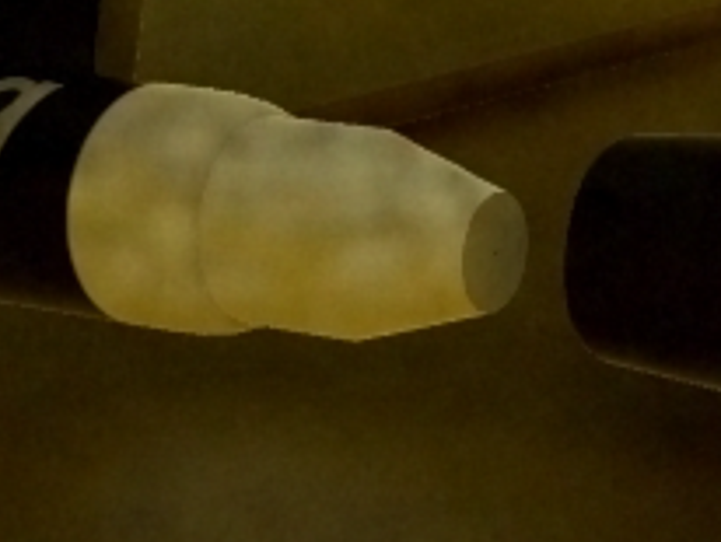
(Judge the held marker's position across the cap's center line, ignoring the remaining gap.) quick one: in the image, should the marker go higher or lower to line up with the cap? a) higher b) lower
a
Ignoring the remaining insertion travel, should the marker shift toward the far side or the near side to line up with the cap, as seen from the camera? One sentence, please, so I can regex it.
It should shift toward the far side.
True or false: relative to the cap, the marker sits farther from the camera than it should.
False
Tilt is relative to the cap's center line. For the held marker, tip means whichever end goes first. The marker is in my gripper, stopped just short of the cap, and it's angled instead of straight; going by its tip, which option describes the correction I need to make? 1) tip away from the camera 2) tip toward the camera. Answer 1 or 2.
1
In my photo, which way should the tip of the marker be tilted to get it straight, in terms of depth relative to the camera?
Away from the camera
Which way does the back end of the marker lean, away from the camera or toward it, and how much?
Away from the camera, 2 degrees.
